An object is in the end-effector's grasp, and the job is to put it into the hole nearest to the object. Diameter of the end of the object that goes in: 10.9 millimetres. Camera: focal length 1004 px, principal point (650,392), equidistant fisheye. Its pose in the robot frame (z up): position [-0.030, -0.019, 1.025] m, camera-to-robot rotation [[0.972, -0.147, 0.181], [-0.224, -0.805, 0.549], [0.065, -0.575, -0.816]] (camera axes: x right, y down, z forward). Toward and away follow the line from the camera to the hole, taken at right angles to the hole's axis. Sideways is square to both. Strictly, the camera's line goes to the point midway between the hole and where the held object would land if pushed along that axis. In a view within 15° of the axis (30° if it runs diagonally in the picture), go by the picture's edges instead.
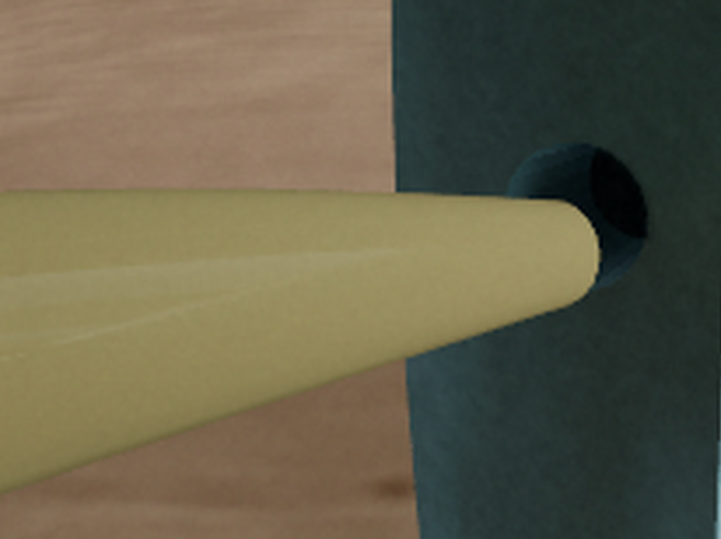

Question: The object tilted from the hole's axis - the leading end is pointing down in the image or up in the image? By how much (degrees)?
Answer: Down, 11.8°
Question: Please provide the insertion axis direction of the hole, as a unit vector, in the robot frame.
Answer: [0.46, 0.71, -0.54]
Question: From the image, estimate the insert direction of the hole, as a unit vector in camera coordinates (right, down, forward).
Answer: [0.25, -0.33, 0.91]
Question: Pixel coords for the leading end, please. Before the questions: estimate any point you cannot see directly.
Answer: (552,254)
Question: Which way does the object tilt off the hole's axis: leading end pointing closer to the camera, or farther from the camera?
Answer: Closer
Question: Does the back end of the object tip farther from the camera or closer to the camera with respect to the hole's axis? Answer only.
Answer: Farther
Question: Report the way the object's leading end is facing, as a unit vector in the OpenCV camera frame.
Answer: [0.43, -0.18, 0.88]
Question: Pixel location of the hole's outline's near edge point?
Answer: (638,182)
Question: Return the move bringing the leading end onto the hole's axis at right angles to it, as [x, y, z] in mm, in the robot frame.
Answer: [-0.1, 1.2, 1.5]
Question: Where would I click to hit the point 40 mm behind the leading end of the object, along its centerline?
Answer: (125,317)
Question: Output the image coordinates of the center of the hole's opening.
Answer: (573,217)
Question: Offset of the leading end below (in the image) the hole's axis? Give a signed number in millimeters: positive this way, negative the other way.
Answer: 1.8
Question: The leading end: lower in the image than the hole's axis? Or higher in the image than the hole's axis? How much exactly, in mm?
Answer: Lower, 1.8 mm
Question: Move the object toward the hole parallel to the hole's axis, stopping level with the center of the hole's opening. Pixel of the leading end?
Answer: (576,239)
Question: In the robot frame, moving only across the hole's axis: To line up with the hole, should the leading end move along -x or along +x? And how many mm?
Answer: -x, 0.1 mm
